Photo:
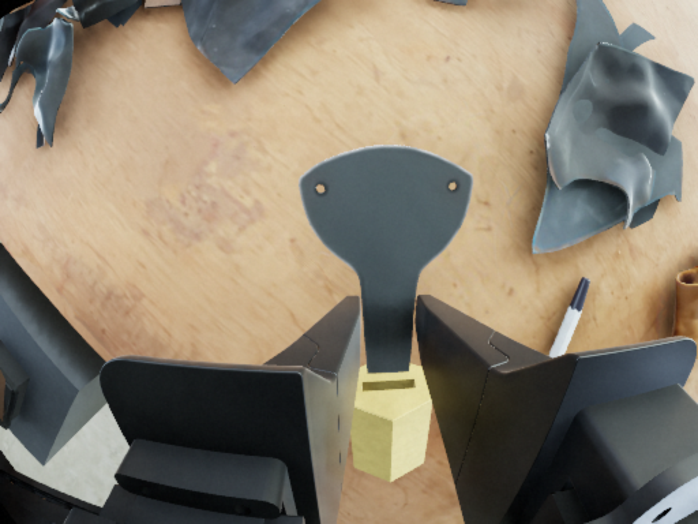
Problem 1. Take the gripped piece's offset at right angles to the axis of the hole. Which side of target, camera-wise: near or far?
Near.
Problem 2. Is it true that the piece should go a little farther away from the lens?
Yes
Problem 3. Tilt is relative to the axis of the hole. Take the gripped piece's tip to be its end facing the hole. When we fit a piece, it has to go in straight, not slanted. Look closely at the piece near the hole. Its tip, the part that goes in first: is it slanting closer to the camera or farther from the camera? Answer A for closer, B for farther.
A
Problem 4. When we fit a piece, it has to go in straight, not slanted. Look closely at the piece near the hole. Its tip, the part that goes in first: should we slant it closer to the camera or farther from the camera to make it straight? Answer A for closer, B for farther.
B
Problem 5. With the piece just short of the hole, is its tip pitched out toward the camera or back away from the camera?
Out toward the camera
